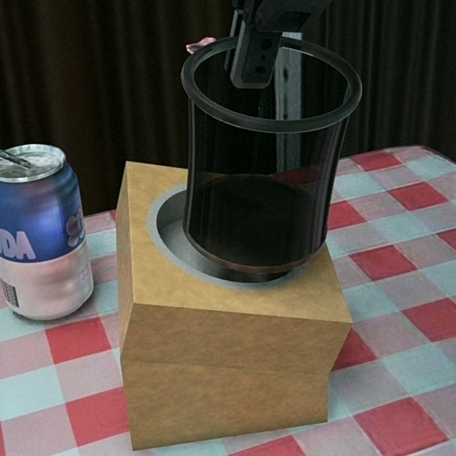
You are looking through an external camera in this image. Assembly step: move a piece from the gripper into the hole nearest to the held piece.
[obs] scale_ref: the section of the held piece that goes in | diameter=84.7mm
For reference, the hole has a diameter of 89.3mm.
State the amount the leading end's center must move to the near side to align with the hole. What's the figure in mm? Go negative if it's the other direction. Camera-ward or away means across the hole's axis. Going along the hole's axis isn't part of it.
-5.1

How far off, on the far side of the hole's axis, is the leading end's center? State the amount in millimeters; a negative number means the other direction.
-5.1

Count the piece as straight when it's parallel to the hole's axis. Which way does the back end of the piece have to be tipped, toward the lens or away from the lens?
Away from the lens

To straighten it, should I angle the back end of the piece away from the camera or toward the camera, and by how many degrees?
Away from the camera, 5 degrees

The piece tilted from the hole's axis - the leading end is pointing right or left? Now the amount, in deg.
right, 9°

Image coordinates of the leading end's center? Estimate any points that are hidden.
[254, 223]

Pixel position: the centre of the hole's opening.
[229, 231]

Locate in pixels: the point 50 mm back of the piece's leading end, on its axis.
[263, 152]

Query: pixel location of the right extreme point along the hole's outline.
[301, 255]

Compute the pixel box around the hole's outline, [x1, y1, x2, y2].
[156, 187, 301, 282]

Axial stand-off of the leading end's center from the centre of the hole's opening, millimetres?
15.2 mm

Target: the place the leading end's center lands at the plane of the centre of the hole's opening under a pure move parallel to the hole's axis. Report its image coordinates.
[248, 243]

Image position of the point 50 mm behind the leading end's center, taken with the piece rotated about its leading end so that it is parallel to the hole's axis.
[278, 151]
